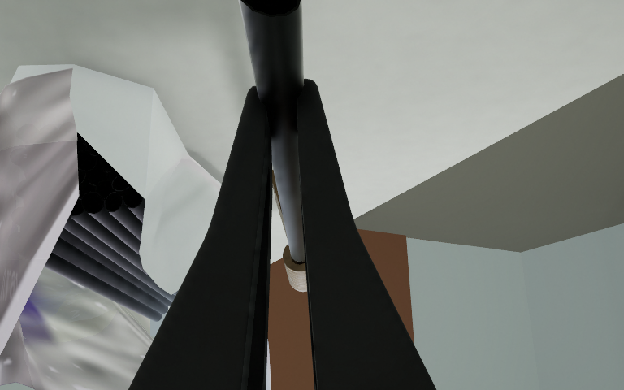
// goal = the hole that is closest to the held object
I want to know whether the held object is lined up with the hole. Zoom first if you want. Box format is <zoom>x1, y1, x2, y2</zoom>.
<zoom>250, 220, 350, 320</zoom>
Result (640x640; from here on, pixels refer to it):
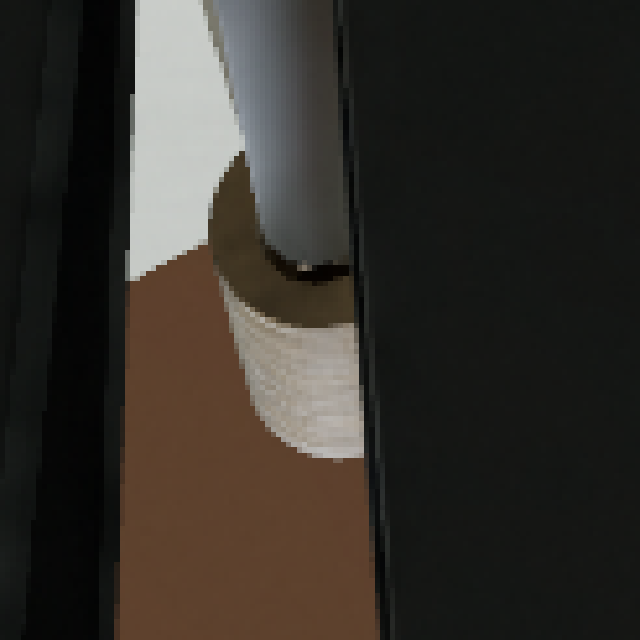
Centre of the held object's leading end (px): [313, 211]
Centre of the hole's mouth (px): [315, 223]
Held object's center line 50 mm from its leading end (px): [300, 98]
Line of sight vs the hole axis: 13 degrees
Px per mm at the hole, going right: 12.3
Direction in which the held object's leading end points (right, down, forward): [0.00, 0.25, 0.97]
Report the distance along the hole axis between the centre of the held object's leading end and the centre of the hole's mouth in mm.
Hard to tell from nearly end-on: probably 0 to 16 mm. A look from the side would help.
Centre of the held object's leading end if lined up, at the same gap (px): [313, 206]
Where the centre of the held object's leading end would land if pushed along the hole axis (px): [316, 228]
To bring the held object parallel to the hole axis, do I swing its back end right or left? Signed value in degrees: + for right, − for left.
-1
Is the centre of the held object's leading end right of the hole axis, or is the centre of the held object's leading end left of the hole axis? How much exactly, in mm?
0.0 mm
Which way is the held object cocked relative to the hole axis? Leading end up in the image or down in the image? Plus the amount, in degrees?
Up, 5 degrees
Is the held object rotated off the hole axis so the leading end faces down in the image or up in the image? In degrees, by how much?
Up, 5 degrees
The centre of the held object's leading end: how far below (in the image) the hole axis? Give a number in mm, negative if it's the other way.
0.5
